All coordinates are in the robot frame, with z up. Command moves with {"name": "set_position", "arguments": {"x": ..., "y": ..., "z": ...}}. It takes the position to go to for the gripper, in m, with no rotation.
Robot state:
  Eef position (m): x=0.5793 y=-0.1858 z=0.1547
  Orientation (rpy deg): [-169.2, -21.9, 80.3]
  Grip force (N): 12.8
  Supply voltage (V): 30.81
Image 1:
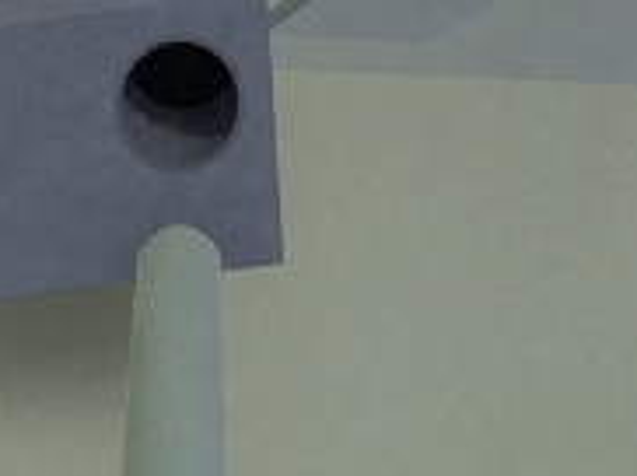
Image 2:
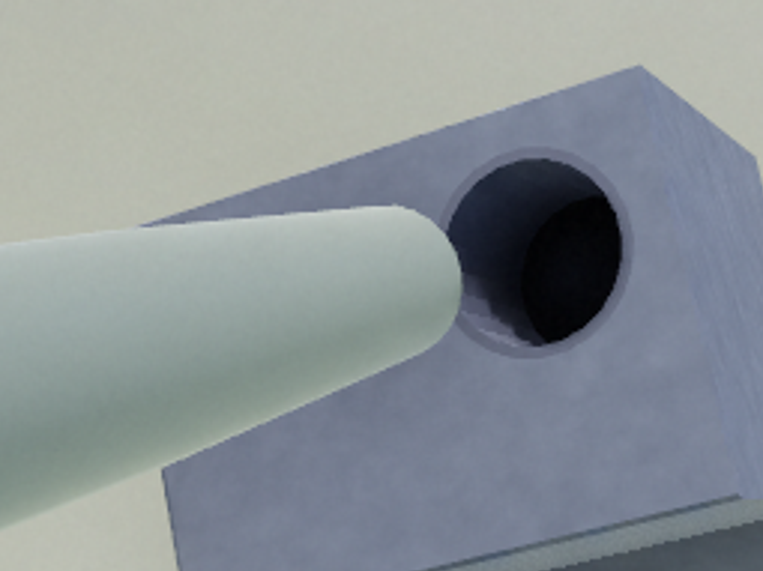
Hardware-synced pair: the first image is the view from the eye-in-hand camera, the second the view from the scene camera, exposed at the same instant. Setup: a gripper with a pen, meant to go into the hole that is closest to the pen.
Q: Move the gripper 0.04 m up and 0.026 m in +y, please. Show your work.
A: Now at x=0.5793 y=-0.1858 z=0.1547
Move by x=0.0000 y=0.0260 z=0.0400
x: 0.5793 + 0.0000 = 0.5793
y: -0.1858 + 0.0260 = -0.1598
z: 0.1547 + 0.0400 = 0.1947
Answer: {"name": "set_position", "arguments": {"x": 0.5793, "y": -0.1598, "z": 0.1947}}
